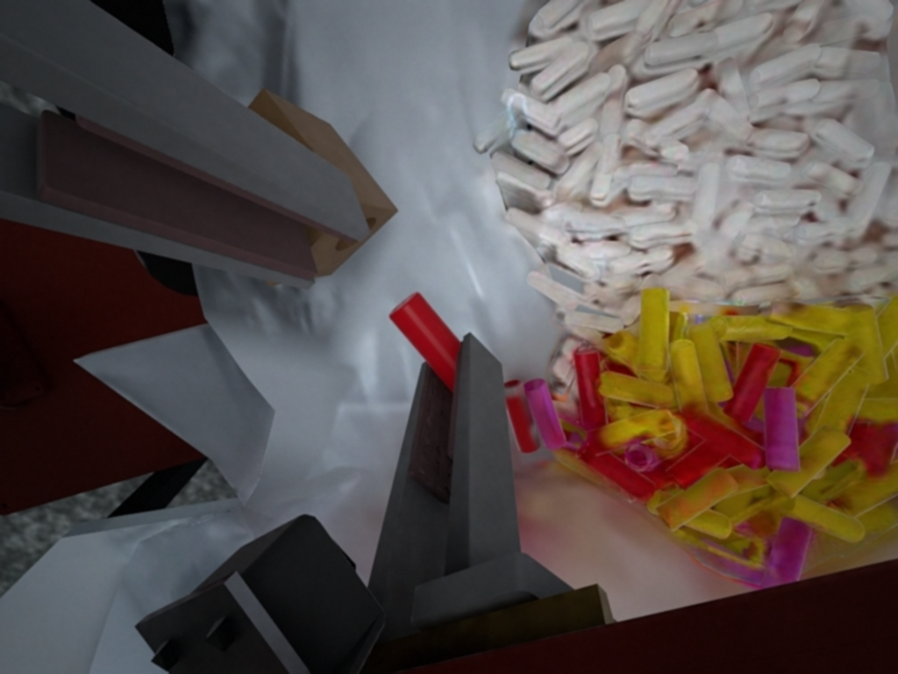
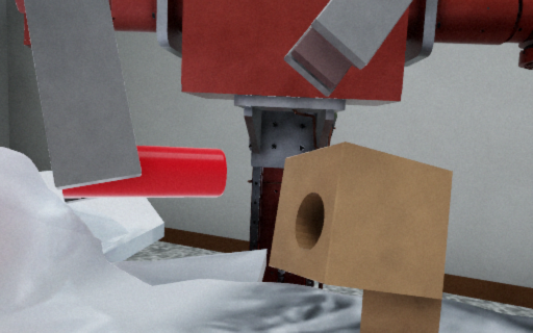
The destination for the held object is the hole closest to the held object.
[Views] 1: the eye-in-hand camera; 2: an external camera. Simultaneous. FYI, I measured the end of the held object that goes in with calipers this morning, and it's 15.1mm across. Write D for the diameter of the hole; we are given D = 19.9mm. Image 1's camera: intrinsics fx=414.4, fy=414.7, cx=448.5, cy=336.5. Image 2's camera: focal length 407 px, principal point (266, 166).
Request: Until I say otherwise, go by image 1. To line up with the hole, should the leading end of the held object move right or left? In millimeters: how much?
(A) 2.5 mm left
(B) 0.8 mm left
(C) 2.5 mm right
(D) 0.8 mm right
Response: C

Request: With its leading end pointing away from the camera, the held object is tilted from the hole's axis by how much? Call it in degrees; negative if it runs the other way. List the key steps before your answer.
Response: If it were straight, the held object would be seen about 85° from end-on
It's seen about 96° from end-on
Its tail end leans 96 - 85 = 11° farther from the camera, so its leading end points closer to the camera
Answer: -11

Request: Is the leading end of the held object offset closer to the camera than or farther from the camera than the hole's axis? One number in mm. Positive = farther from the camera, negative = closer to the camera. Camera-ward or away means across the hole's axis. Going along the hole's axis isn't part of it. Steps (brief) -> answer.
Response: Image 1: leading end at (402, 303), hole at (356, 234)
Image 2: leading end at (221, 172), hole at (308, 221)
Let g be the gap along the axis, d the offset away from image 1's camera, and s the offset to the right in image 1
s ≈ -2.5 mm
In image 1 it looks 29.5 mm out along the axis: 0.96 g + 0.27 d = 29.5
In image 2 it looks -9.7 mm across the axis (down is positive): 0.96 d + 0.27 s = -9.7
Solving: g = 33.4 mm, d = -9.4 mm
Answer: -9.4
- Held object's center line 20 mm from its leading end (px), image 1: (436, 343)
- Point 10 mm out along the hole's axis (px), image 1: (372, 254)
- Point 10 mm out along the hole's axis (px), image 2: (282, 216)
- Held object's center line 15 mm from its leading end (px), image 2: (172, 171)
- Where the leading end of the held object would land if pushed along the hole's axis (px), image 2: (314, 192)
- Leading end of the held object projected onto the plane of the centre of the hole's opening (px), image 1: (346, 232)
